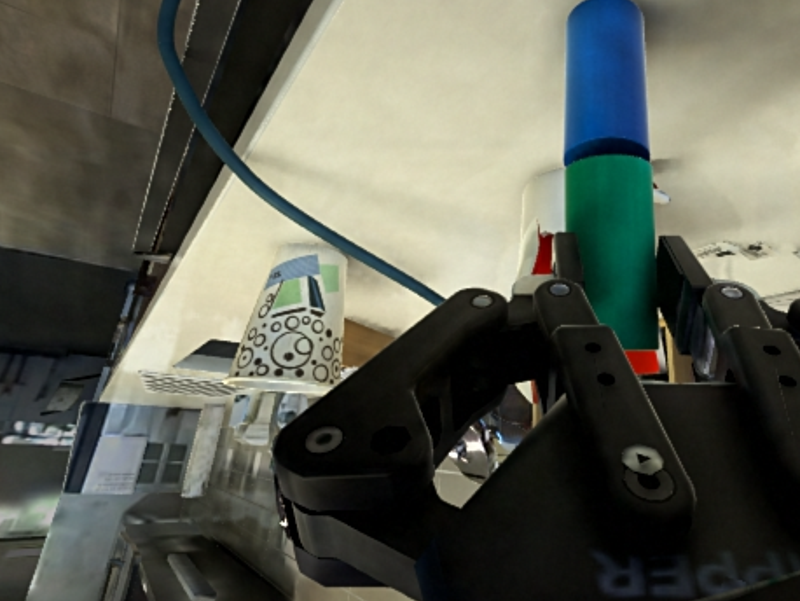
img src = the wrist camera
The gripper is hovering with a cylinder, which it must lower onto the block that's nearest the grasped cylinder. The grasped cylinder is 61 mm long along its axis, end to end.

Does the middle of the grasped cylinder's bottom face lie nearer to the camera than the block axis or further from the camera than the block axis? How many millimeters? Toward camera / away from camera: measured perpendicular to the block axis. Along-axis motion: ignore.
0 mm
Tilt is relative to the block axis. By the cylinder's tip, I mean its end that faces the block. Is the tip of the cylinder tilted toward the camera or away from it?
toward
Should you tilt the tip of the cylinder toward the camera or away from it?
away
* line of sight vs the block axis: 59.0 degrees
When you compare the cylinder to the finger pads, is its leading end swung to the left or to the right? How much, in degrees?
left, 0.5 degrees
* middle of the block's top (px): (606, 161)
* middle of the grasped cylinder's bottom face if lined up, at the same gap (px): (606, 168)
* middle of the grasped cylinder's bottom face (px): (607, 169)
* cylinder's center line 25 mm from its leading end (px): (609, 241)
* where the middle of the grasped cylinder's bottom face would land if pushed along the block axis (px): (607, 162)
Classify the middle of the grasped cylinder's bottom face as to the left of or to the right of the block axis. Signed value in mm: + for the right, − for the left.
0
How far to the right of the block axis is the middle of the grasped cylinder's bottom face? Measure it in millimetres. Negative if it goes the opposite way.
0
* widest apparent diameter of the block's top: 87 px
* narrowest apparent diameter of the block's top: 45 px
